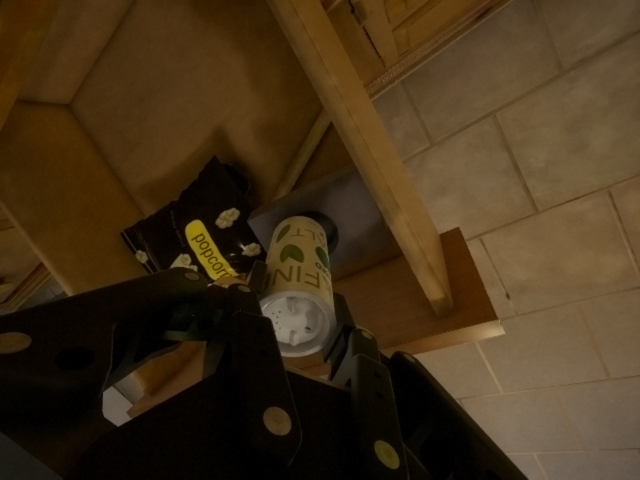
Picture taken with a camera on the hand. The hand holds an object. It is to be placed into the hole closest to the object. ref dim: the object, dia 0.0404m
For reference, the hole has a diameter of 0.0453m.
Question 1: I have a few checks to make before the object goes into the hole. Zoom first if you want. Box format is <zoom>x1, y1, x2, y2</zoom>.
<zoom>180, 100, 400, 320</zoom>
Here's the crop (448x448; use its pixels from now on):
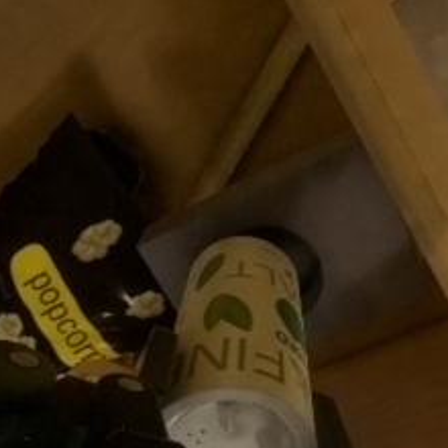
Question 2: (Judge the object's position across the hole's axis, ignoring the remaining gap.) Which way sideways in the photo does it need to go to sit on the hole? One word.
right
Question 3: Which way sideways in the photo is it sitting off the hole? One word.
left
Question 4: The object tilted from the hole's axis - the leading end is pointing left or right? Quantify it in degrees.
1 degree right
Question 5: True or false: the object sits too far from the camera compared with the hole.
False
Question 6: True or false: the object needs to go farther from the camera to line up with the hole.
True
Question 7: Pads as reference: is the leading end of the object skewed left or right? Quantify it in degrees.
1 degree left
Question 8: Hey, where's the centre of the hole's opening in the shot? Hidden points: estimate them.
(265, 280)
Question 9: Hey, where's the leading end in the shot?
(243, 285)
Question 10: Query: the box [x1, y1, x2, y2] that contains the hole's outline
[207, 226, 323, 331]
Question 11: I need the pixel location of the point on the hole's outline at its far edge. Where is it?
(265, 331)
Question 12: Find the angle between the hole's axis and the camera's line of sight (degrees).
25
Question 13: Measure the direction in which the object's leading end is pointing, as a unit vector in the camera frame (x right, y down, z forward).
[-0.03, -0.44, 0.90]
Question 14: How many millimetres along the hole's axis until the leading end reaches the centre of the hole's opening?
9.2 mm
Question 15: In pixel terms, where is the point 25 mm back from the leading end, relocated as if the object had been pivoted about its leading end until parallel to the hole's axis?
(242, 317)
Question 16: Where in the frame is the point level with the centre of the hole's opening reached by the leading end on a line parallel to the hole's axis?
(244, 274)
